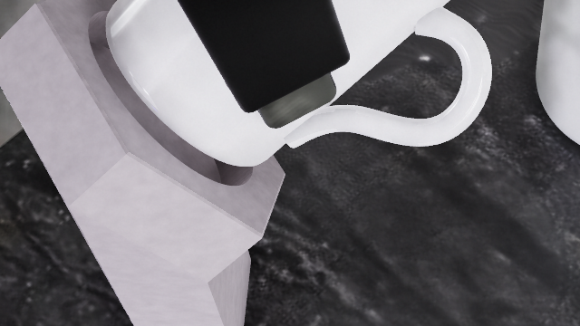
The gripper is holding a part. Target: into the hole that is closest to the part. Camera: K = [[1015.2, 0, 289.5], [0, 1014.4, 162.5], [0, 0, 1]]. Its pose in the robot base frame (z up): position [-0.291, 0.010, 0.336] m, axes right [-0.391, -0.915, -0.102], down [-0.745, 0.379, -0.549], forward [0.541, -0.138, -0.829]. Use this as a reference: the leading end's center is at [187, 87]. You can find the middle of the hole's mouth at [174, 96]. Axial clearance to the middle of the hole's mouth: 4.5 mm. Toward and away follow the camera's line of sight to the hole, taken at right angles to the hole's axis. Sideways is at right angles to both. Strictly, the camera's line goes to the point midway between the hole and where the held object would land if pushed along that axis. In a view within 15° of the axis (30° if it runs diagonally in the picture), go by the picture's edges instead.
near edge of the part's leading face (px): [154, 117]
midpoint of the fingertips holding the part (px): [260, 30]
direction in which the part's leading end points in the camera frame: [-0.69, 0.63, 0.36]
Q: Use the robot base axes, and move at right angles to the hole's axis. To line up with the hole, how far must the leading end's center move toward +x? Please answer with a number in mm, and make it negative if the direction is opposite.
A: -0.8
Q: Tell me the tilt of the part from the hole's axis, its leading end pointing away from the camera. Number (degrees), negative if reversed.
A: +3
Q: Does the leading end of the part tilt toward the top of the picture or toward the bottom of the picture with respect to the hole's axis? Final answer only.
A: down
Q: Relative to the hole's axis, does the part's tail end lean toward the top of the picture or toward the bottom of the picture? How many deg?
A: up, 2°
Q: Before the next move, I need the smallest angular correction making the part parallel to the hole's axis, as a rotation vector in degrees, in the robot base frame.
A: [4, 0, 0]
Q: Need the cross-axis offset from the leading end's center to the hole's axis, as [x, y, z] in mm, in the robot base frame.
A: [-0.8, 0.8, 1.3]
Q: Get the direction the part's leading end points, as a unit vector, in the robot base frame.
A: [0.00, 0.82, -0.57]
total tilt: 4°
